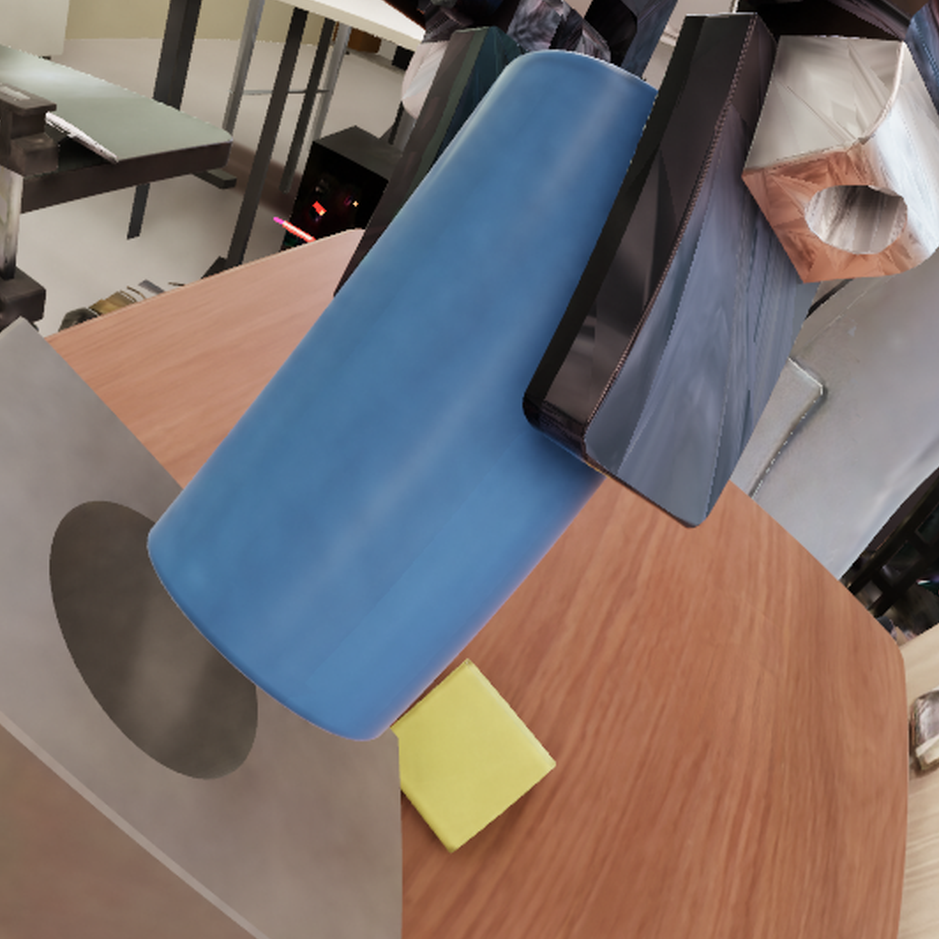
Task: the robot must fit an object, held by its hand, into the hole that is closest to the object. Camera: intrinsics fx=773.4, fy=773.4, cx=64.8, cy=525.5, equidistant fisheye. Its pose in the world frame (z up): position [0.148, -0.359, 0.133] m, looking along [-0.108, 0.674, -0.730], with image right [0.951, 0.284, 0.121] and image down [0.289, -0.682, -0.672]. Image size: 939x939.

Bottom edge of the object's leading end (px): [376, 737]
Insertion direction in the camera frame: [-0.68, 0.50, 0.54]

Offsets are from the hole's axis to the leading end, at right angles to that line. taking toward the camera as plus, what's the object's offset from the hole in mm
+1.2 mm

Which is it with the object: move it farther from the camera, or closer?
Move it farther from the camera, 1.2 mm.

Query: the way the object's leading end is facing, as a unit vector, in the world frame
[-0.35, -0.46, -0.81]
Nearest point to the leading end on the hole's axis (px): [245, 586]

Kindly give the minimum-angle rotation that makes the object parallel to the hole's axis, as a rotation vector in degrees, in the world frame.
[14, 10, -12]

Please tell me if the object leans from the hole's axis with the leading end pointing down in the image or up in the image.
Down

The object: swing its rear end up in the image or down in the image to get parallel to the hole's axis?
Down

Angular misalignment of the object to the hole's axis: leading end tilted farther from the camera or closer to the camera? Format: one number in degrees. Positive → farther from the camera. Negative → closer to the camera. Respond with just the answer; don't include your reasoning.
-9.0

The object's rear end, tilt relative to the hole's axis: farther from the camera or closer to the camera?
Farther
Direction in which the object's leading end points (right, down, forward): [-0.57, 0.76, 0.32]

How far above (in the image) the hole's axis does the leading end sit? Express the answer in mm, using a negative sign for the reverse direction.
-5.0
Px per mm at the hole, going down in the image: 9.4
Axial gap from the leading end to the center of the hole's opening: 10.7 mm
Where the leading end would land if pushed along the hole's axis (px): [182, 677]

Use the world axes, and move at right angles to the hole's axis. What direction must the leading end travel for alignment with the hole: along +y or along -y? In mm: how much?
3.9 mm +y
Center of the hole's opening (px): [165, 633]
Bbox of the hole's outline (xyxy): [49, 500, 257, 779]

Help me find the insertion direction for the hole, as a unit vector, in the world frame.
[-0.56, -0.17, -0.81]
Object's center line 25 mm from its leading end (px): [432, 432]
